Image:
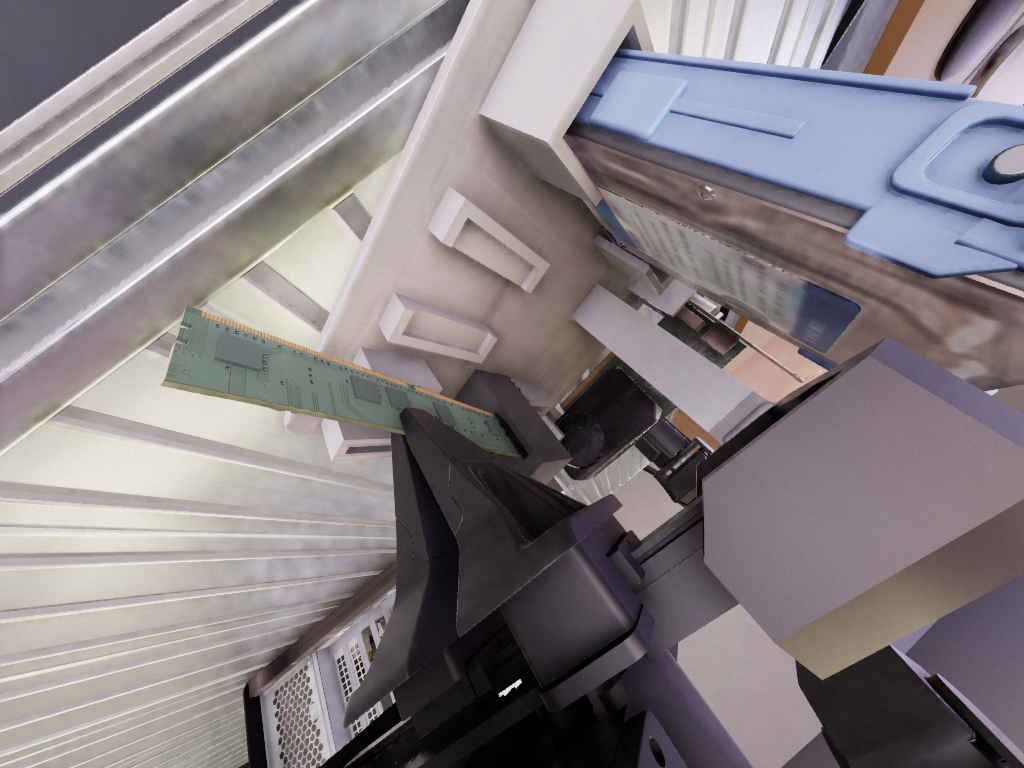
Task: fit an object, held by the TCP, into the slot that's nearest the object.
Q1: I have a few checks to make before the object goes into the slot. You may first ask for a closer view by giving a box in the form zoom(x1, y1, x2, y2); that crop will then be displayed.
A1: zoom(290, 270, 590, 570)
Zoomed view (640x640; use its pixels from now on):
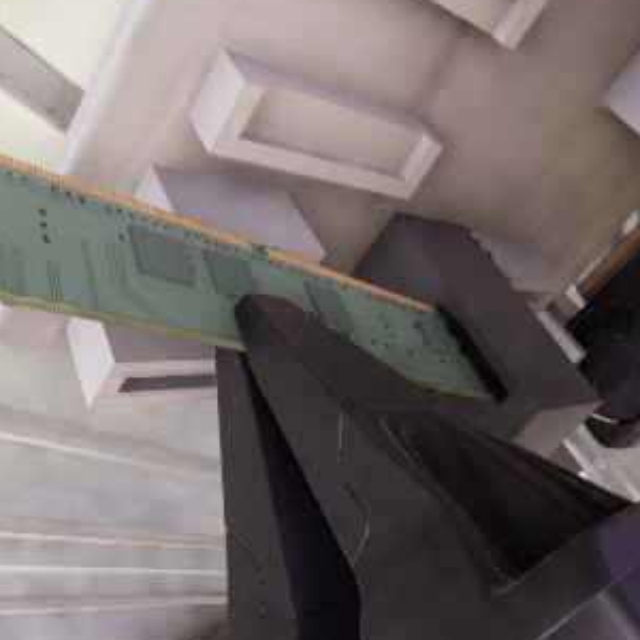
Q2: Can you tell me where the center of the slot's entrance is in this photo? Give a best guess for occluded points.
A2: [468, 351]
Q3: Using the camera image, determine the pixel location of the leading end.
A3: [462, 351]
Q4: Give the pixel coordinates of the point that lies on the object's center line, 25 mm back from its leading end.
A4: [400, 333]
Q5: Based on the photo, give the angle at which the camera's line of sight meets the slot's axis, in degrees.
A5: 38
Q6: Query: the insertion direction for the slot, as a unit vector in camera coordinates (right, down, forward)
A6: [0.61, 0.11, 0.78]
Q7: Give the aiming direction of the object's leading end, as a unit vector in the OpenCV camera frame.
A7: [0.57, 0.29, 0.77]
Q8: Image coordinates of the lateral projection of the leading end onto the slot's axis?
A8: [463, 351]
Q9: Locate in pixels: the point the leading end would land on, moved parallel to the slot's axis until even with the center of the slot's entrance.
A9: [467, 351]
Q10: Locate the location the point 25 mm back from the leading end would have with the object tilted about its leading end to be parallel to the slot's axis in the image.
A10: [395, 353]
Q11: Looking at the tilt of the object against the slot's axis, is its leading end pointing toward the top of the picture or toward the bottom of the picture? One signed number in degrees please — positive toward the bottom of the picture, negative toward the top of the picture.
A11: 10
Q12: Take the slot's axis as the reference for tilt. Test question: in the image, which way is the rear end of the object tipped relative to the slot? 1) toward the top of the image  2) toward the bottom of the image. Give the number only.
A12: 1
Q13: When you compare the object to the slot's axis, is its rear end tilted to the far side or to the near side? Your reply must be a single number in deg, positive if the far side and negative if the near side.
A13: -3
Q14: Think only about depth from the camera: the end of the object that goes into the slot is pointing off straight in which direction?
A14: Away from the camera
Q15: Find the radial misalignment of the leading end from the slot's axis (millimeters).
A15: 0
